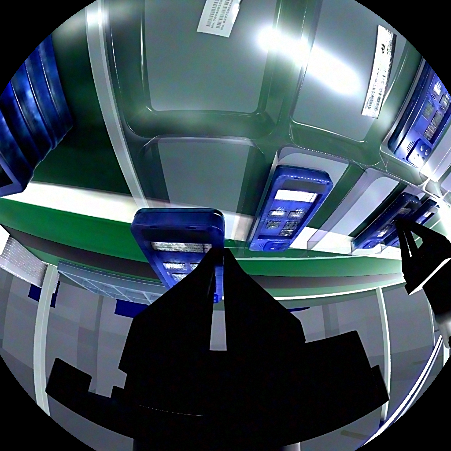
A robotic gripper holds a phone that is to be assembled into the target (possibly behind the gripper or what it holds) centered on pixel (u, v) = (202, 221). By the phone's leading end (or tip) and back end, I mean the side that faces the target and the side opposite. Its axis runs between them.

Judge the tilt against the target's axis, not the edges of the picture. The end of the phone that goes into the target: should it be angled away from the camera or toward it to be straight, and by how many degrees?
Toward the camera, 8°
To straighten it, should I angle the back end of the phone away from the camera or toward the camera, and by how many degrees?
Away from the camera, 8 degrees
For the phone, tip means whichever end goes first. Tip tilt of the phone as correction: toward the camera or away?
As correction, the tip should be tilted 8° toward the camera.
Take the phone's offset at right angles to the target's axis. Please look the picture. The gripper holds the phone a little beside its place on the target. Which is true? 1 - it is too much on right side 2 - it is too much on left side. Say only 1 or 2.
2
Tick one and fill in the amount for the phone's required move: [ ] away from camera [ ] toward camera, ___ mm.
Toward camera, 8.4 mm
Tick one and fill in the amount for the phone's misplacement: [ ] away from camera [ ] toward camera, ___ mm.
Away from camera, 8.4 mm
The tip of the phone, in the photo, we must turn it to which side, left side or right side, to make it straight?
left
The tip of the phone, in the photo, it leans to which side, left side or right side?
right
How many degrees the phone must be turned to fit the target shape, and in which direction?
3° clockwise
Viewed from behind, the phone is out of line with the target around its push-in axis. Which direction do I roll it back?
Clockwise
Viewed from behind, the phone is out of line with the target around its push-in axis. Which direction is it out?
Counterclockwise
